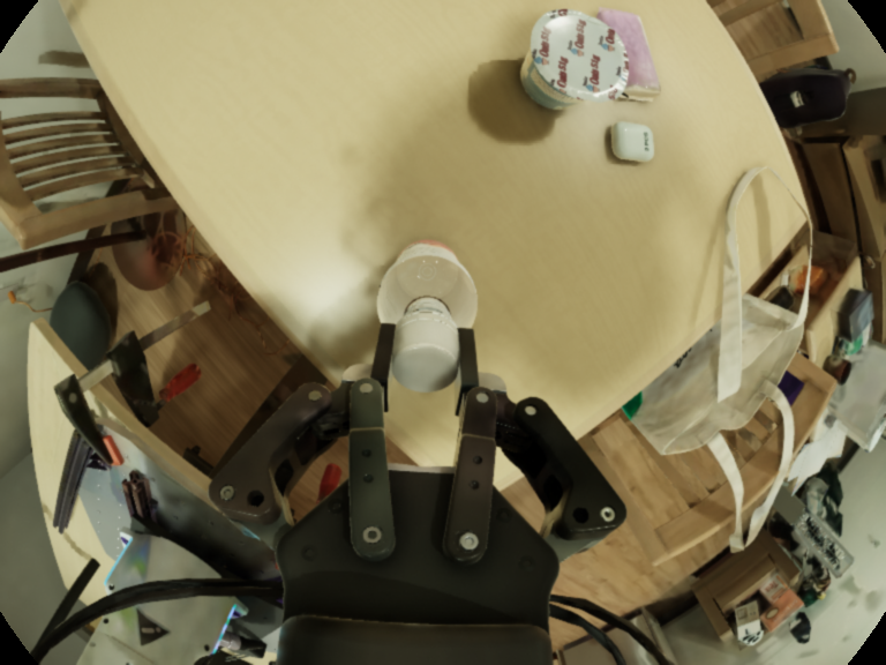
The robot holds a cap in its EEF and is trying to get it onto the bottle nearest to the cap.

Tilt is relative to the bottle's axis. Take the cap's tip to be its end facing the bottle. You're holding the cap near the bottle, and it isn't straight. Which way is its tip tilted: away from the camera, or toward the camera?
toward
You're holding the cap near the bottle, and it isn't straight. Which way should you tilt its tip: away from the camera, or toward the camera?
away
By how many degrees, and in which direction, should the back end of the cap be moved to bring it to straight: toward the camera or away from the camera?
20°, toward the camera
